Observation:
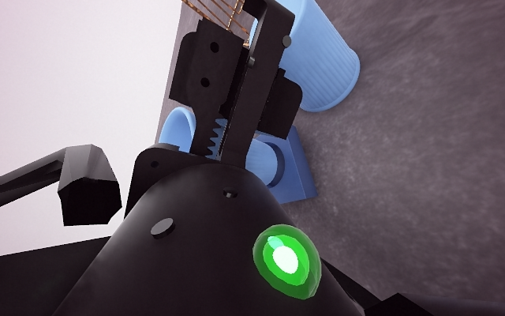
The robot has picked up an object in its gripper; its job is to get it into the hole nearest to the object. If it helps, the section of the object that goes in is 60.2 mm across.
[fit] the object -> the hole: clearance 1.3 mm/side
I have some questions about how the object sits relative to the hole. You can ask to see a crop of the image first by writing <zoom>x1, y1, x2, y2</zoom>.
<zoom>230, 110, 330, 210</zoom>
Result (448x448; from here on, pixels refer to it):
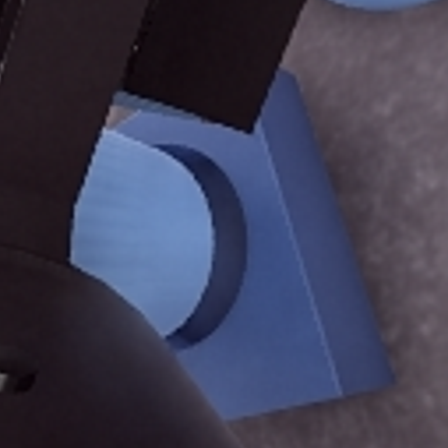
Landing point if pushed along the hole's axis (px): (171, 248)
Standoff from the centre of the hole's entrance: 15.8 mm
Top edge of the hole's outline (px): (166, 144)

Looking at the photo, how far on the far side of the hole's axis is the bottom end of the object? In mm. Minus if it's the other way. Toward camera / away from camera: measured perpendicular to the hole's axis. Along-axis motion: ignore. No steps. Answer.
-4.9

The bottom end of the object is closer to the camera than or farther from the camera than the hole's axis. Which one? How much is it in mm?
Closer, 4.9 mm
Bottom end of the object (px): (135, 245)
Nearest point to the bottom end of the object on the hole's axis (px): (122, 244)

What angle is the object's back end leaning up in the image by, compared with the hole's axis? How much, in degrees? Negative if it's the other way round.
0

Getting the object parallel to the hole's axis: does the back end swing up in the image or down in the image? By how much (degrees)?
0°

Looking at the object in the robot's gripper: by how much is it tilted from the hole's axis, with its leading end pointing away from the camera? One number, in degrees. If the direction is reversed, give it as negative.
0
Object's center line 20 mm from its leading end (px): (84, 242)
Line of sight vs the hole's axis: 40°
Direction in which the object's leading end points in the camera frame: [0.70, 0.08, 0.71]
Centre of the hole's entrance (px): (158, 247)
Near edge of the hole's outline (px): (247, 254)
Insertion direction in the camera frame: [0.70, 0.08, 0.71]
